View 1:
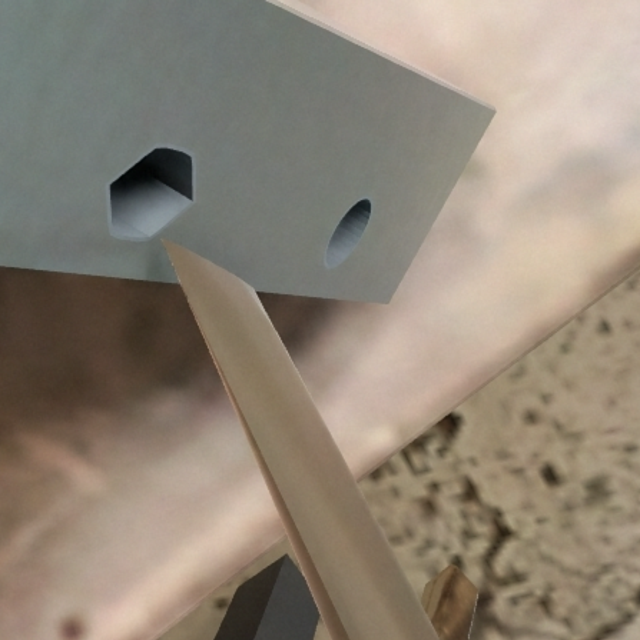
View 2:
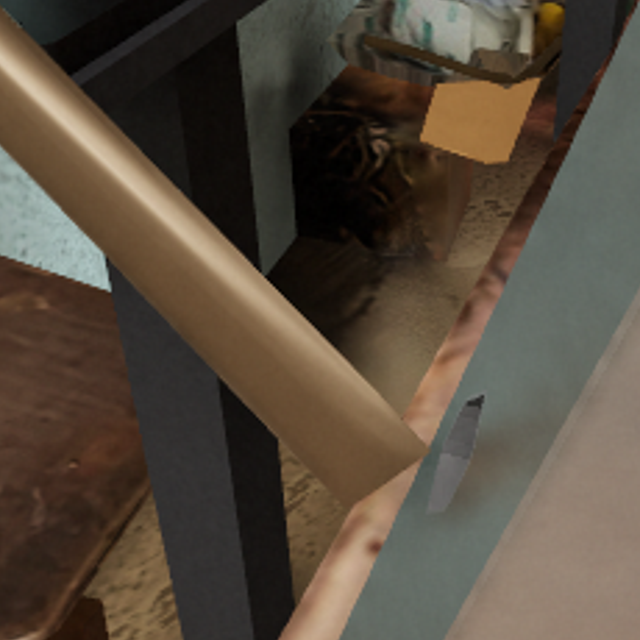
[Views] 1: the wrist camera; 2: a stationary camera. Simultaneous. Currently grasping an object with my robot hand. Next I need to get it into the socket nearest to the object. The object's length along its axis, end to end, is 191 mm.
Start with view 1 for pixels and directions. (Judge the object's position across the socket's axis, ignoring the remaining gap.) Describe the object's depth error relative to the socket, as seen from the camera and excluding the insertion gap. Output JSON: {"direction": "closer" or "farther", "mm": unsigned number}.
{"direction": "farther", "mm": 10}
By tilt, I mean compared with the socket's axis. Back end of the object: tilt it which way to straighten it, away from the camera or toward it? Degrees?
Away from the camera, 23°
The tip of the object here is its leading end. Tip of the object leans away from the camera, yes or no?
Yes
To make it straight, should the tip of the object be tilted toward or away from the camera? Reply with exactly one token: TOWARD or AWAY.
TOWARD
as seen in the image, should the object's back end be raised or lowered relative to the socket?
it should be raised.
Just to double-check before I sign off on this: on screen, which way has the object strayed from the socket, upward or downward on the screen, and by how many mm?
Downward, 3 mm
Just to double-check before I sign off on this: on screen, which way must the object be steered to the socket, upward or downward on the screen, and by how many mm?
Upward, 3 mm
